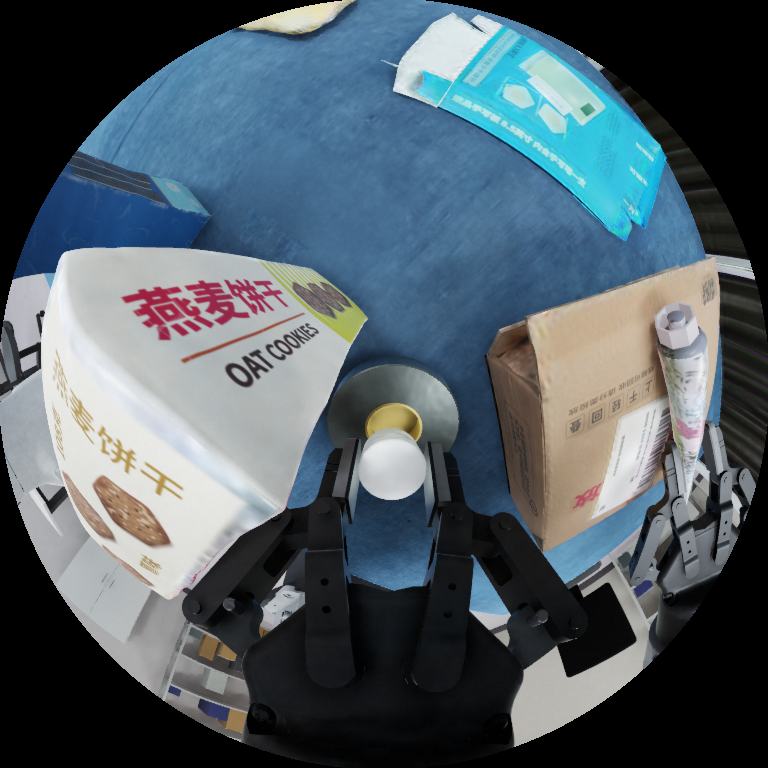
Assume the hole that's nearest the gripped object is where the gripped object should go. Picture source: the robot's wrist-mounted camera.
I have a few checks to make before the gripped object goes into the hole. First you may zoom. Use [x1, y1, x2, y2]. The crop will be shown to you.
[290, 350, 440, 500]
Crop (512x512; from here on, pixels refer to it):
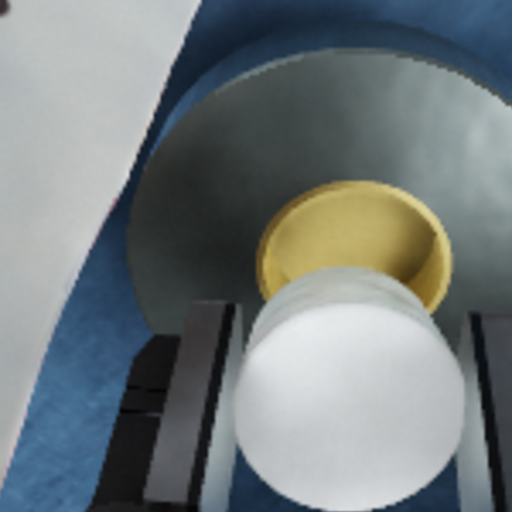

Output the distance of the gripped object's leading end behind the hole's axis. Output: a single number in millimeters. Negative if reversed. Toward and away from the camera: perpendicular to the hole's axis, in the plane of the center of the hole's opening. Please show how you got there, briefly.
Leading end at (343, 354), hole at (354, 268)
Gap along the axis ≈ 27.1 mm
Pushed straight in, it lands at (341, 268)
Its miss has a component of 0.7 px toward the viewer
Scale that way ≈ 4.47 px/mm
Offset = 0.7 / 4.47 = 0.2 mm
Final answer: -0.2

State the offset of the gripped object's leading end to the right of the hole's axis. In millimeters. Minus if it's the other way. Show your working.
Leading end at (343, 354), hole at (354, 268)
Gap along the axis ≈ 27.1 mm
Pushed straight in, it lands at (341, 268)
Its miss has a component of 13.1 px to the left
Scale that way ≈ 5.27 px/mm
Offset = 13.1 / 5.27 = 2.5 mm
Final answer: -2.5

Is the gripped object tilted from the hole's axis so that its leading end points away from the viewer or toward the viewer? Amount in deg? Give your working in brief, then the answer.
Leading end at (343, 354)
20 mm back along its center line: (349, 405)
If it were straight, that would be at (345, 434)
The difference has a component of 25.7 px toward the viewer
At about 5.11 px/mm, that's 25.7 / 5.11 = 5.0 mm
Its rear end leans asin(5.0 / 20) = 14° that way, so its leading end points away from the viewer
Final answer: away, 14°

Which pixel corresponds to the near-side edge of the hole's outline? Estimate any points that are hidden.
(351, 188)

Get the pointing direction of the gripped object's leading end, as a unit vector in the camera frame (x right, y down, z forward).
[-0.02, -0.13, 0.99]
